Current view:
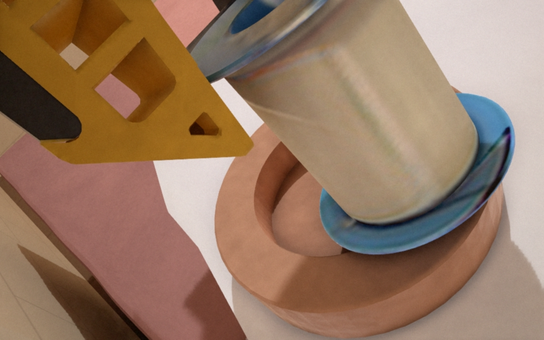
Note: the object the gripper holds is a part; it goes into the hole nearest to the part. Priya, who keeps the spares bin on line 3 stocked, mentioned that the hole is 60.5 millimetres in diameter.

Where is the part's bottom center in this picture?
[406, 168]
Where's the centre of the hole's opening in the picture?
[335, 171]
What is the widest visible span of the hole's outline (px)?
190
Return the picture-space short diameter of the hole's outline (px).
138
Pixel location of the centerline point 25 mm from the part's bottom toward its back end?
[356, 102]
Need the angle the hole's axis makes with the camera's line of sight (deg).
44
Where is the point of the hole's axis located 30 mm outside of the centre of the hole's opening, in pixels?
[296, 108]
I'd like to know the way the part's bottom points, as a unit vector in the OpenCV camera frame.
[0.62, 0.64, 0.45]
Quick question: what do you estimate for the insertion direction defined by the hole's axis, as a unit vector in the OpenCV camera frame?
[0.46, 0.59, 0.66]
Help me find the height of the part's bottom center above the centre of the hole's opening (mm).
10.0
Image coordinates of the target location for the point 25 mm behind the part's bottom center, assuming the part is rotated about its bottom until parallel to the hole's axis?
[378, 104]
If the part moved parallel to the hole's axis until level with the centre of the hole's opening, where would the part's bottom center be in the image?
[415, 189]
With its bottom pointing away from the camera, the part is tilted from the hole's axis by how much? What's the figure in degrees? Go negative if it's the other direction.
-13
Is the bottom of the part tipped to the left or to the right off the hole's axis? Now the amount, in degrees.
9 deg right
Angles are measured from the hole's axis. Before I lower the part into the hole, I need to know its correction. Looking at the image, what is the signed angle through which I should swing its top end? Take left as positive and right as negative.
-9°
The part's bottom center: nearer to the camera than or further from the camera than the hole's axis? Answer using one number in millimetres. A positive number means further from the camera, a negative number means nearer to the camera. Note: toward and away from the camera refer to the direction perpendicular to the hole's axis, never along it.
-20.7
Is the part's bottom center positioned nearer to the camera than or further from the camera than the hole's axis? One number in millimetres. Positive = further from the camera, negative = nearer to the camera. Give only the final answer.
-20.7
